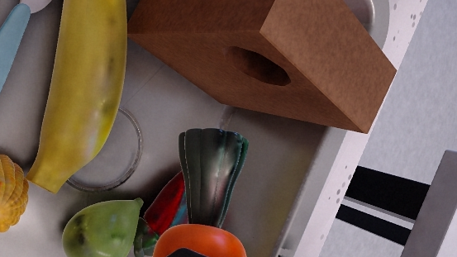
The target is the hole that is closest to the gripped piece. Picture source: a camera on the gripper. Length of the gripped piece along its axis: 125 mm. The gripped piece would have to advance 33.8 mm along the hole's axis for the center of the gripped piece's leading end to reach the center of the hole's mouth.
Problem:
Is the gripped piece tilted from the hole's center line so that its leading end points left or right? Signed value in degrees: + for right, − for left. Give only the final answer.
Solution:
-18

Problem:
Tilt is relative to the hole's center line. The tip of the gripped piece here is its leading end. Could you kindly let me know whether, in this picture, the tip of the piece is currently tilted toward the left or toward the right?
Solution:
The tip is tilted toward the left.

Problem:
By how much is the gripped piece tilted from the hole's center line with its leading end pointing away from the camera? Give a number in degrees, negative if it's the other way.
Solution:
12

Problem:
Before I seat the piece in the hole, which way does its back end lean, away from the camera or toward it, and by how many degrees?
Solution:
Toward the camera, by 12 degrees.

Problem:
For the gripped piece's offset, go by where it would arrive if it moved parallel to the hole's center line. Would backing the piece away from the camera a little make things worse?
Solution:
No

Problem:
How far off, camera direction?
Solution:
19.8 mm too close to the camera.
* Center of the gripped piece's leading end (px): (214, 135)
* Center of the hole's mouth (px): (255, 66)
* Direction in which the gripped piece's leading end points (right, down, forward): [0.14, -0.95, 0.28]
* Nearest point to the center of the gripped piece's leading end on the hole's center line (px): (217, 144)
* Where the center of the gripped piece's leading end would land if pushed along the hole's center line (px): (258, 47)
